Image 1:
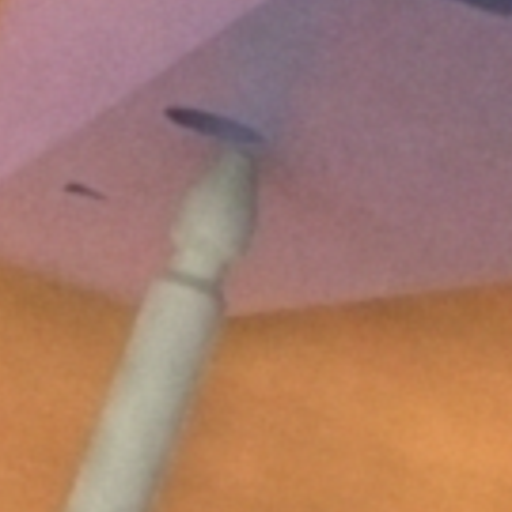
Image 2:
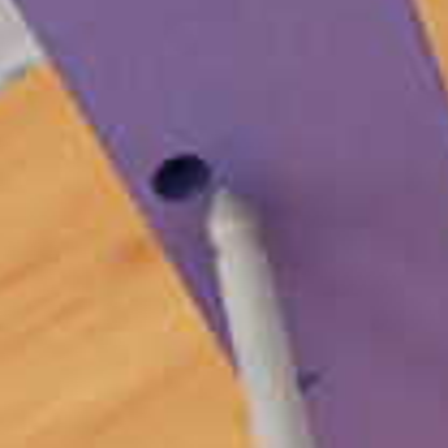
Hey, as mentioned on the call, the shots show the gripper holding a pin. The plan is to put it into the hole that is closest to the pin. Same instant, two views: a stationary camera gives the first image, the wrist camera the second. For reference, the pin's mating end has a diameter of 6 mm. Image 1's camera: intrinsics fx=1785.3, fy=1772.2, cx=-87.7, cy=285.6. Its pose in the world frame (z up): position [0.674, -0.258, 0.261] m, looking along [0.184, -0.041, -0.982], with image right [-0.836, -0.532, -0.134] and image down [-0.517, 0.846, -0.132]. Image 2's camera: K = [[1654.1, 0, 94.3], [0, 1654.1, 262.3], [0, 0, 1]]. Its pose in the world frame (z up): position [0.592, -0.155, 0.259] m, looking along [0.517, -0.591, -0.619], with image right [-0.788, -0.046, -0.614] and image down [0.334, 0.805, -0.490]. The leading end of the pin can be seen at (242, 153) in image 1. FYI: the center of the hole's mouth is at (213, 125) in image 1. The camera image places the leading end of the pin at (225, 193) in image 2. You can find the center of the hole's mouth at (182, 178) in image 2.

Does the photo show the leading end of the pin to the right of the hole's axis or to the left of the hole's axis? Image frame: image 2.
Right

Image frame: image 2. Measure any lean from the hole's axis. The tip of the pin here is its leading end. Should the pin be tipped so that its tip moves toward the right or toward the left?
Its tip should move toward the left.

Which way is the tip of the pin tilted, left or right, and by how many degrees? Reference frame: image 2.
Right, 2.9 degrees

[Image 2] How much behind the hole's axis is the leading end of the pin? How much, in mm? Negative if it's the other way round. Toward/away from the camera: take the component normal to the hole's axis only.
+4.4

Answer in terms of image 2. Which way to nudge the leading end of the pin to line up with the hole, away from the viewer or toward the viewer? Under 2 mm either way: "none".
Toward

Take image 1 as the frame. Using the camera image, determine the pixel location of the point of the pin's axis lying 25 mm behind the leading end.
(128, 458)

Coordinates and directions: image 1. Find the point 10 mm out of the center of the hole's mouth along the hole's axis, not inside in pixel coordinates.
(173, 253)

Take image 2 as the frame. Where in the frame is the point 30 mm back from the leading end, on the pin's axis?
(268, 377)

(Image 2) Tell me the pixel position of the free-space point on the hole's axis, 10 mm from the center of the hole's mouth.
(197, 233)

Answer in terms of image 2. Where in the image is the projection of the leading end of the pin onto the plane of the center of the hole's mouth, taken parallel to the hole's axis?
(225, 192)

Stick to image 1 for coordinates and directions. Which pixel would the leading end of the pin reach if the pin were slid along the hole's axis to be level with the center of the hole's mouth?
(243, 151)
